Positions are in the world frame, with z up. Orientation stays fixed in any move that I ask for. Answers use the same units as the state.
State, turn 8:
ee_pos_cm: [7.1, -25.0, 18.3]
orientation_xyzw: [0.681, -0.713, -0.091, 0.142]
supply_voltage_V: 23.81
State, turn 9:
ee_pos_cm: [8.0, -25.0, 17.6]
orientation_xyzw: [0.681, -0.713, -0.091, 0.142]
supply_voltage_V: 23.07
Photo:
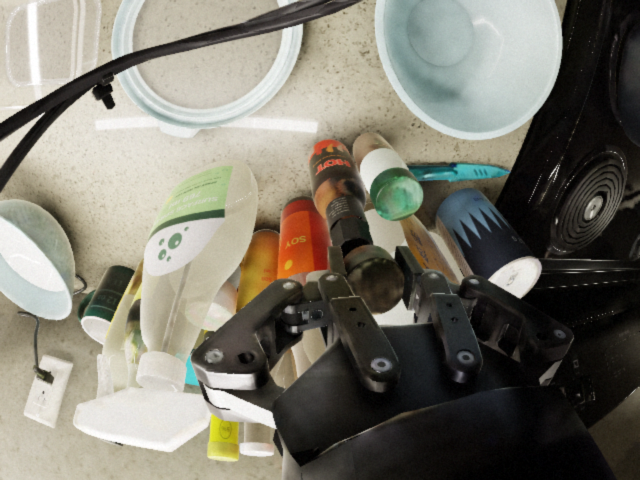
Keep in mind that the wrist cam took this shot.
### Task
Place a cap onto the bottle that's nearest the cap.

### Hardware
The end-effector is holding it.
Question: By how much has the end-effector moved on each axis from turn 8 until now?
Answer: [0.9, 0.0, -0.7]
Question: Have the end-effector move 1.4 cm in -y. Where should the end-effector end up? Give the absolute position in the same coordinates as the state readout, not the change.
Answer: [8.0, -26.4, 17.6]
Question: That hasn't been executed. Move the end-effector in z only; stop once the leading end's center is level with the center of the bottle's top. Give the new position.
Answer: [8.0, -25.0, 15.1]
